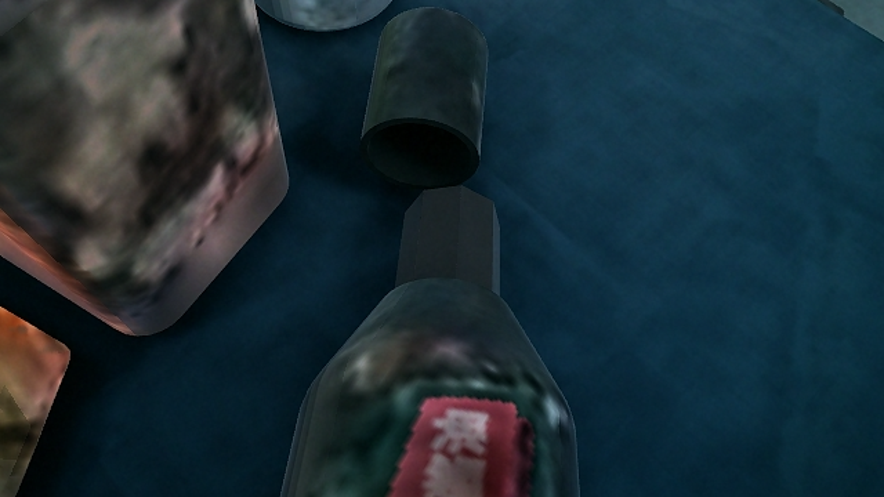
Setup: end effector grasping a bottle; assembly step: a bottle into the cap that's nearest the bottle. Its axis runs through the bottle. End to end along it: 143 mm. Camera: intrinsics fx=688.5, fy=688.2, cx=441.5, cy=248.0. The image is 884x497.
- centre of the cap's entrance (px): [419, 156]
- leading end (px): [452, 219]
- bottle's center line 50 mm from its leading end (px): [437, 413]
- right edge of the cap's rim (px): [471, 162]
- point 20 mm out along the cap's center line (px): [409, 232]
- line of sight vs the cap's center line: 54°
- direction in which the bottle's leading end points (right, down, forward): [0.07, -0.75, 0.66]
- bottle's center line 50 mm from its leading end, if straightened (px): [430, 434]
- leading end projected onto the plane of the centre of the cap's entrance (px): [456, 185]
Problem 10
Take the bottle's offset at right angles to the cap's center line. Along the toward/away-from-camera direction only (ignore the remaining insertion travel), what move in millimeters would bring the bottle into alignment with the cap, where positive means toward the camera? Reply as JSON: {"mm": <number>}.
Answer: {"mm": 10.0}
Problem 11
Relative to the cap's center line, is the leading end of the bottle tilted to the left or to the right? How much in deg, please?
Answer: 0°
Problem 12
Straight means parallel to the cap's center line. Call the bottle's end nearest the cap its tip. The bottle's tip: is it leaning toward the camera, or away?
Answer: away
